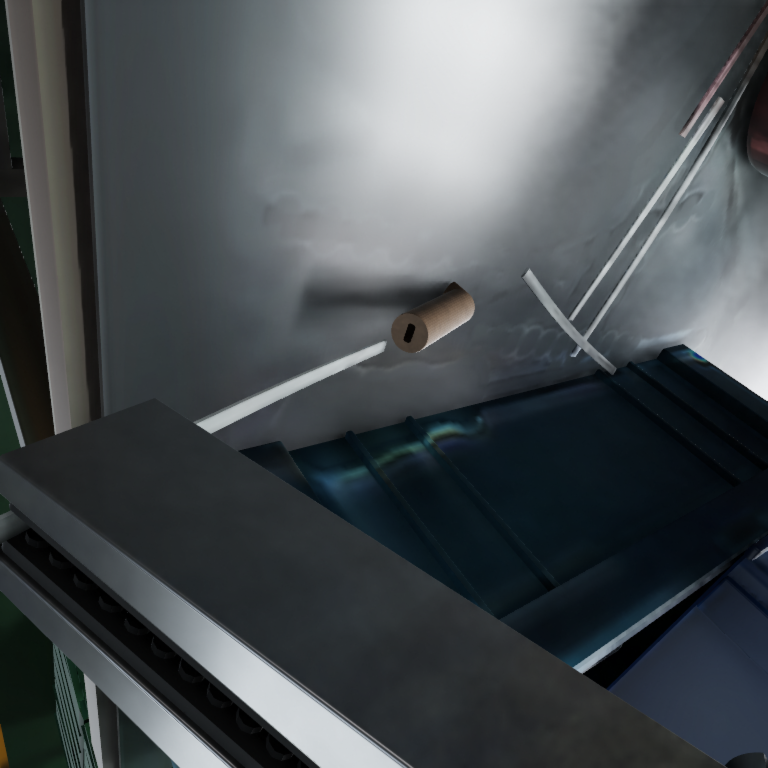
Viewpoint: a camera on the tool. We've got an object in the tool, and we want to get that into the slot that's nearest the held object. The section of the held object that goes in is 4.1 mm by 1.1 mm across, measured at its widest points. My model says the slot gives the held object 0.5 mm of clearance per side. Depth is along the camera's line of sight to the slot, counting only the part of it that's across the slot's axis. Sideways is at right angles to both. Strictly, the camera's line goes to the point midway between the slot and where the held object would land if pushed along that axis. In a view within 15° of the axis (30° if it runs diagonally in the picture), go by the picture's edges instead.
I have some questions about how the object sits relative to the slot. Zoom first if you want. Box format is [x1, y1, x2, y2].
[330, 300, 440, 410]
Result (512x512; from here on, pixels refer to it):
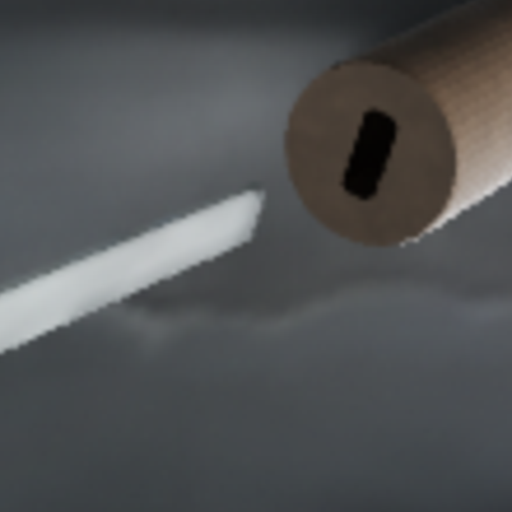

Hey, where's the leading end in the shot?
[249, 212]

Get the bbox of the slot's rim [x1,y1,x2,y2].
[340, 108, 397, 200]

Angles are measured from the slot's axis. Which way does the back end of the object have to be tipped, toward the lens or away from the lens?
Away from the lens

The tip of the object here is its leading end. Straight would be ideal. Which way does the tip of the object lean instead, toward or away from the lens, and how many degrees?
Away from the lens, 4°

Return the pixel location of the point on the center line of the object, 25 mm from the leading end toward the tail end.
[33, 318]

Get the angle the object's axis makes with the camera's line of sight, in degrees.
27 degrees

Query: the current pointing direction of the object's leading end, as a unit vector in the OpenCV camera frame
[0.40, -0.25, 0.88]

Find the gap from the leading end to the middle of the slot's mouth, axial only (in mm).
1.2 mm

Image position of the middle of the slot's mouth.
[369, 155]

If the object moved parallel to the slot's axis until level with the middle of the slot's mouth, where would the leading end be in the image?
[259, 206]

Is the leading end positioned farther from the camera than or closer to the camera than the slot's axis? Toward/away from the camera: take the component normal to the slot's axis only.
farther

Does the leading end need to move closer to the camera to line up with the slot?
yes
